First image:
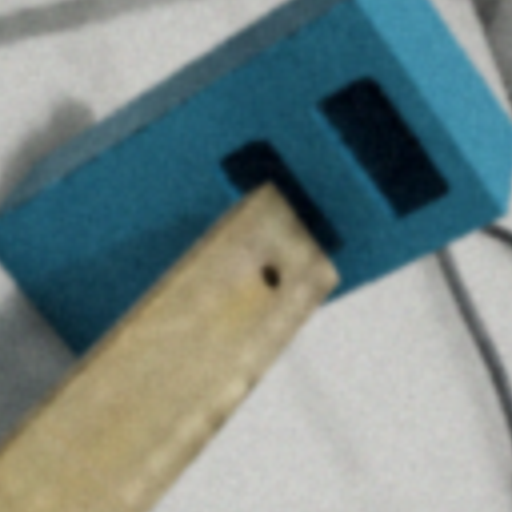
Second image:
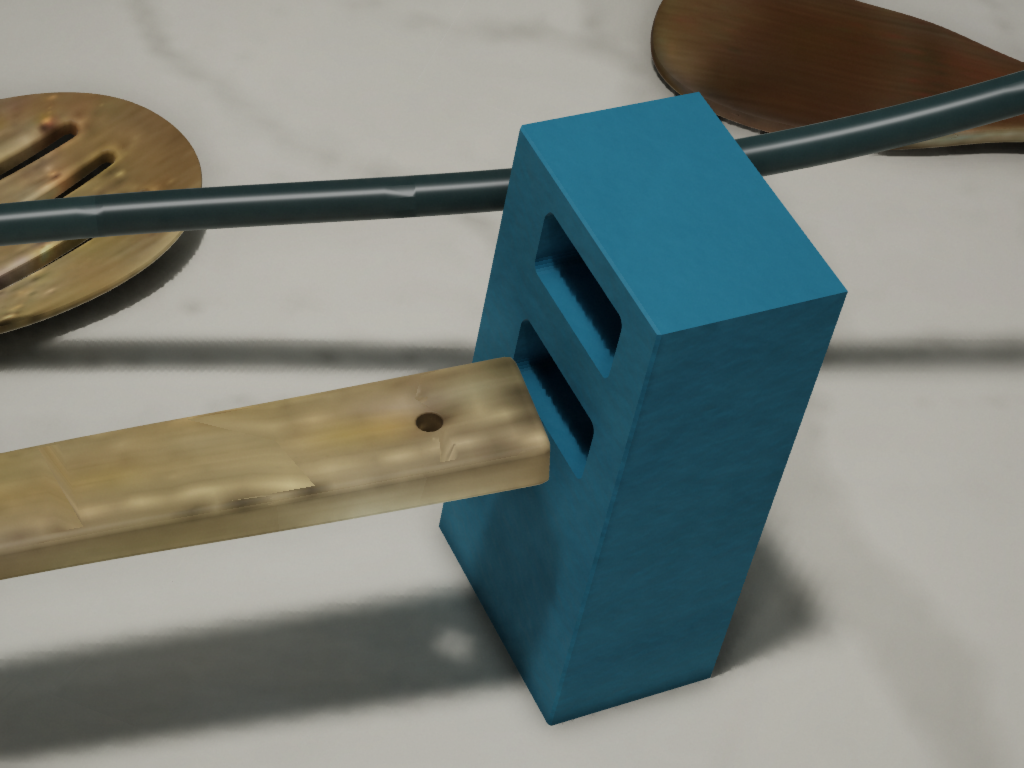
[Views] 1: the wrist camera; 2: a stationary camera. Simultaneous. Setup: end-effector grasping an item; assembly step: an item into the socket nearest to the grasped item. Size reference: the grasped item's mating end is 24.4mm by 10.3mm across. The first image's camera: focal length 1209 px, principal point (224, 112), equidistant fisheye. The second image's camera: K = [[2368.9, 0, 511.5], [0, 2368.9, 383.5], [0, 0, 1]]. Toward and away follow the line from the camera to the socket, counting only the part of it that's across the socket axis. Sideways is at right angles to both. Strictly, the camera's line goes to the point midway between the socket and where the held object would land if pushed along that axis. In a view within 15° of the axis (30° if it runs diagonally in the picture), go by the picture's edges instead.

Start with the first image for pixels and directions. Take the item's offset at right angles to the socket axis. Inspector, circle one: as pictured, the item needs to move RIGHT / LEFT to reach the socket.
Left

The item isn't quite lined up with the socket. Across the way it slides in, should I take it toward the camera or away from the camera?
toward

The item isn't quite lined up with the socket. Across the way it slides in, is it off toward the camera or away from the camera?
away

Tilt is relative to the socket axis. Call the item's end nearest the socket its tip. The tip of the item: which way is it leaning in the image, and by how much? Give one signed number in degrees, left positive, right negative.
-11°

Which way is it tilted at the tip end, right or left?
right

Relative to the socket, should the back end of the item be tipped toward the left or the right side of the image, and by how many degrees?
Toward the right side, 11 degrees

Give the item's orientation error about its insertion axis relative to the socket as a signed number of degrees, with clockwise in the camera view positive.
-5°

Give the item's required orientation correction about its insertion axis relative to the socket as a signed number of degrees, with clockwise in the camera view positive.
5°

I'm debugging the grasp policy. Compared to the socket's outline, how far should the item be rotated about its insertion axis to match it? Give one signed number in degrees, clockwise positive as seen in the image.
5°
